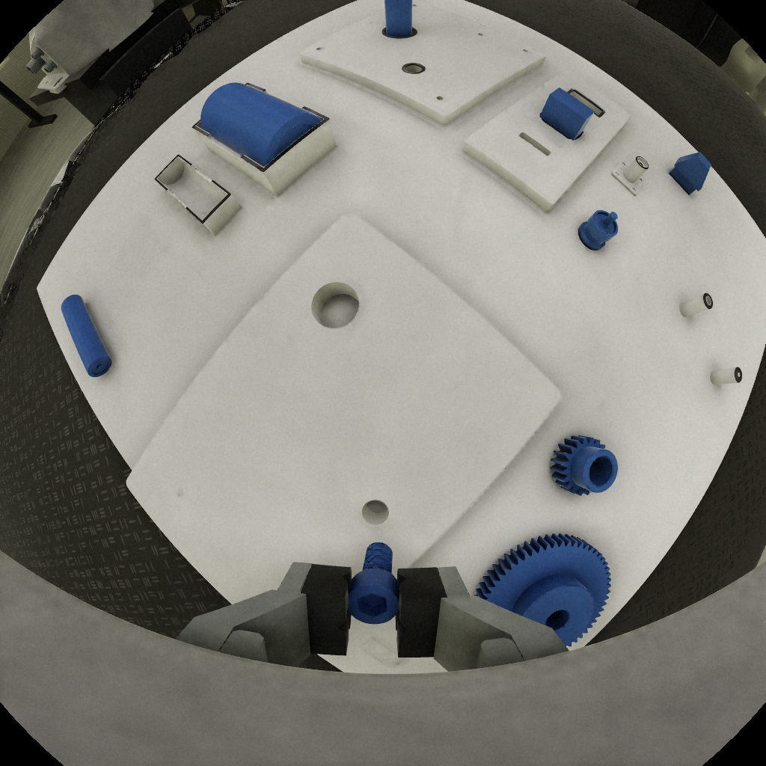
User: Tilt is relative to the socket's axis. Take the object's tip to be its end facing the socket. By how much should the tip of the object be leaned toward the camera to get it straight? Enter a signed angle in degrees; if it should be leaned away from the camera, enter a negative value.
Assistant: -3°

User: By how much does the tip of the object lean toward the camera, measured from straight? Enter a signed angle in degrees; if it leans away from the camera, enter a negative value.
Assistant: 3°

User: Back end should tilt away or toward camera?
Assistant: toward

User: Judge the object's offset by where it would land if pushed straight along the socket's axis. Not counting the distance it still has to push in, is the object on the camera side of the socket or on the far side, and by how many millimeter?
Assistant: On the far side, 8.5 mm.

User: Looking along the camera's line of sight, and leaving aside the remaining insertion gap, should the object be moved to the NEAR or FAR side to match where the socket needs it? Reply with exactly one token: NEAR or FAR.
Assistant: NEAR

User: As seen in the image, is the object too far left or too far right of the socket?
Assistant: Too far right

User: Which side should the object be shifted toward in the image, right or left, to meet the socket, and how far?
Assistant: Left, 3.6 mm

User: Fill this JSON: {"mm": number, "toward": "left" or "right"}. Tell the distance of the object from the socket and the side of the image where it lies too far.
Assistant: {"mm": 3.6, "toward": "right"}
